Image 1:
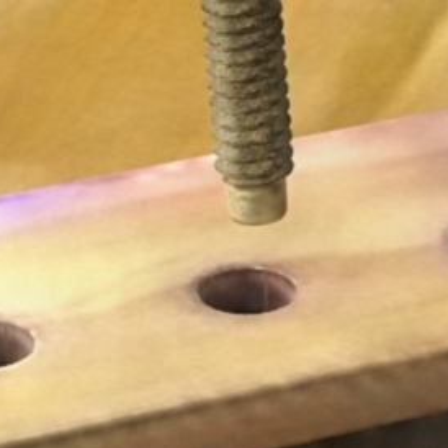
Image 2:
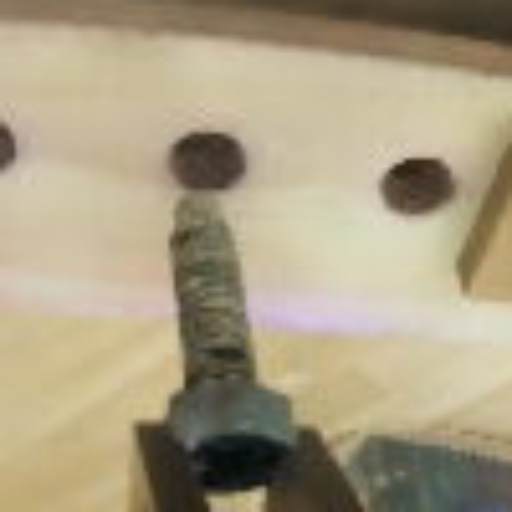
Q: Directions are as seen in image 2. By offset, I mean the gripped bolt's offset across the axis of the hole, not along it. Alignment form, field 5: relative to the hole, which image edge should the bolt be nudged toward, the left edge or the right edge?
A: Right edge
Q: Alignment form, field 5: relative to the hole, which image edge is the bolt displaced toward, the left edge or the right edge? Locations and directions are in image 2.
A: Left edge
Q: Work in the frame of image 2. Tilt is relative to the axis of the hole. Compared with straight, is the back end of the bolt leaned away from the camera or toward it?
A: Away from the camera
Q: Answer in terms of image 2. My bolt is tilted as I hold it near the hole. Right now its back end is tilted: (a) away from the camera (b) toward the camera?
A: a
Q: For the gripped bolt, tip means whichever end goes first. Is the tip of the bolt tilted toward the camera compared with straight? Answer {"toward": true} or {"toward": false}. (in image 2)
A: {"toward": true}
